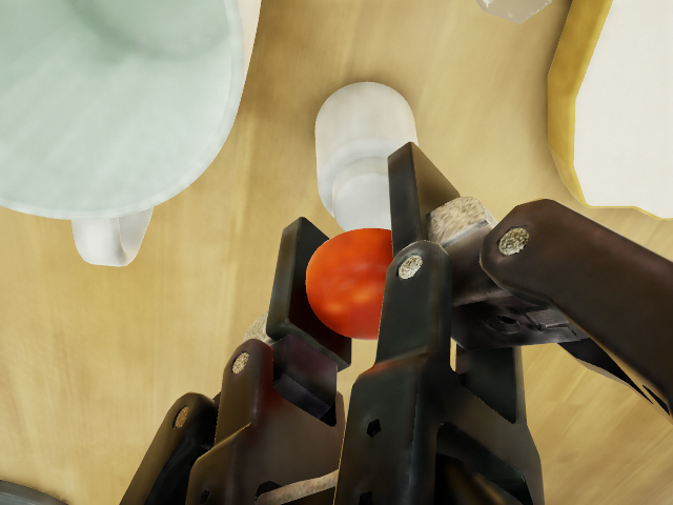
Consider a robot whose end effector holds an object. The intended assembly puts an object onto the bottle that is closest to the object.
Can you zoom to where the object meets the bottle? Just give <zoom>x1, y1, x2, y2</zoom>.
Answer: <zoom>260, 100, 510, 350</zoom>
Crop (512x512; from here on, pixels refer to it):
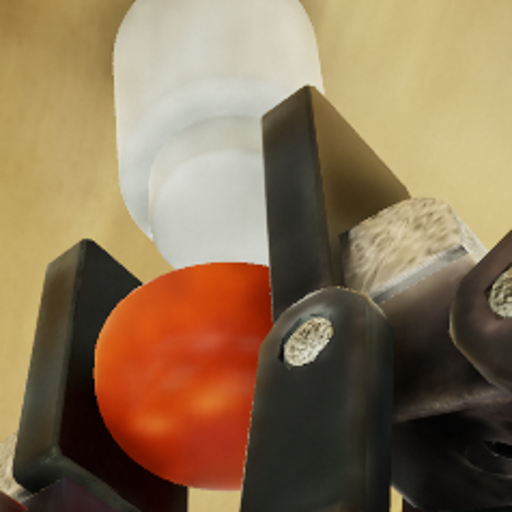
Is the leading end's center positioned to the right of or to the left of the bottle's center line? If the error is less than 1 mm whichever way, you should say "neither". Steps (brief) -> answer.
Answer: Leading end at (227, 358), bottle at (230, 223)
Gap along the axis ≈ 29.0 mm
Pushed straight on, it lands at (215, 218)
Its miss has a component of 14.5 px to the left
Scale that way ≈ 7.47 px/mm
Offset = 14.5 / 7.47 = 1.9 mm
Final answer: Left
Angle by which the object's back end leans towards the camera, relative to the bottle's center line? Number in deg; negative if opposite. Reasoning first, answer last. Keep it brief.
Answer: If it were straight, the object would be seen about 40° from end-on
It's seen about 46° from end-on
Its back end leans 46 - 40 = 6° further from the camera, so its leading end points nearer to the camera
Final answer: -6
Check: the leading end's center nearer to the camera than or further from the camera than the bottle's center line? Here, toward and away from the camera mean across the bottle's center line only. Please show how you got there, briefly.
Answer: Leading end at (227, 358), bottle at (230, 223)
Gap along the axis ≈ 29.0 mm
Pushed straight on, it lands at (215, 218)
Its miss has a component of 6.4 px nearer to the camera
Scale that way ≈ 6.25 px/mm
Offset = 6.4 / 6.25 = 1.0 mm
Final answer: Nearer
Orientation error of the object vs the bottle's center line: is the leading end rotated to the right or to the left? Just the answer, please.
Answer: Right
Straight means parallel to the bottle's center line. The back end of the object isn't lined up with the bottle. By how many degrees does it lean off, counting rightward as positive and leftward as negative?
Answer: -3°
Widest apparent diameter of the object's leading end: 264 px
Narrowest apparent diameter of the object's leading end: 184 px
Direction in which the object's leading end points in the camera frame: [0.03, -0.69, 0.73]
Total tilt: 6°
